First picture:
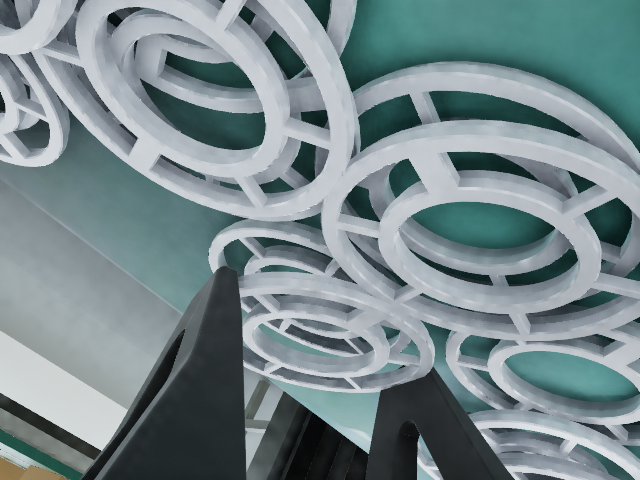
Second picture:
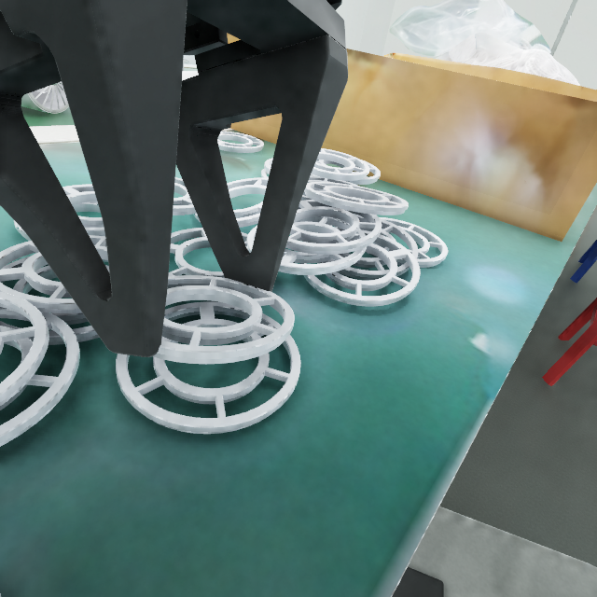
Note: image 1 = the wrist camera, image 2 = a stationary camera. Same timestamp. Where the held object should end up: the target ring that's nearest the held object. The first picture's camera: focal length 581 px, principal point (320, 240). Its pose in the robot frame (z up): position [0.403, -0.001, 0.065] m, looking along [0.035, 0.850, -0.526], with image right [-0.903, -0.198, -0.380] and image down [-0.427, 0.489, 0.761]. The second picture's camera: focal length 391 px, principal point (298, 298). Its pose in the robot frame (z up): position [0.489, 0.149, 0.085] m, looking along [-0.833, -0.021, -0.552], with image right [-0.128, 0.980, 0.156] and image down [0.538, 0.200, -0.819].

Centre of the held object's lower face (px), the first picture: (317, 330)
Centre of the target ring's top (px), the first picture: (306, 301)
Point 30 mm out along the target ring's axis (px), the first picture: (250, 416)
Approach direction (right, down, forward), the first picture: [0.38, -0.76, 0.53]
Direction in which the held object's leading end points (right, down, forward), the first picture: [0.17, -0.82, 0.55]
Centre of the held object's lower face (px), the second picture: (204, 319)
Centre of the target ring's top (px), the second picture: (213, 352)
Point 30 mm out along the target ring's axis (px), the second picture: (217, 264)
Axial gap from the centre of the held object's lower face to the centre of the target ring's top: 7.5 mm
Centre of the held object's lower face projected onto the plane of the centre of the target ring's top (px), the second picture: (204, 338)
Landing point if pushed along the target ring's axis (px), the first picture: (329, 302)

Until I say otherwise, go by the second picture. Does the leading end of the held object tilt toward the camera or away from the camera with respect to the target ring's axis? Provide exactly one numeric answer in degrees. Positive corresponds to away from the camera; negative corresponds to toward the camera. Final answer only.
-12.2

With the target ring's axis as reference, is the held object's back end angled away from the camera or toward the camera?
Away

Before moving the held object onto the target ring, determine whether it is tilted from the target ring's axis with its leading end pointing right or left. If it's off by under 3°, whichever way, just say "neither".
neither

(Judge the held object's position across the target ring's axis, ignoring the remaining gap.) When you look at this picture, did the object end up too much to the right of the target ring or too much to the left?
left

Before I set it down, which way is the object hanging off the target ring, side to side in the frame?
Left

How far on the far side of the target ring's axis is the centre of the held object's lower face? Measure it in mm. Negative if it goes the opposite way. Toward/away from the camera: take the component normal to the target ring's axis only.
6.2

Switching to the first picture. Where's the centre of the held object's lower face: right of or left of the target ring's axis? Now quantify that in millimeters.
Right, 5.2 mm

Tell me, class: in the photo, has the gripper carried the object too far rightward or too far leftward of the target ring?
It has carried it too far rightward.
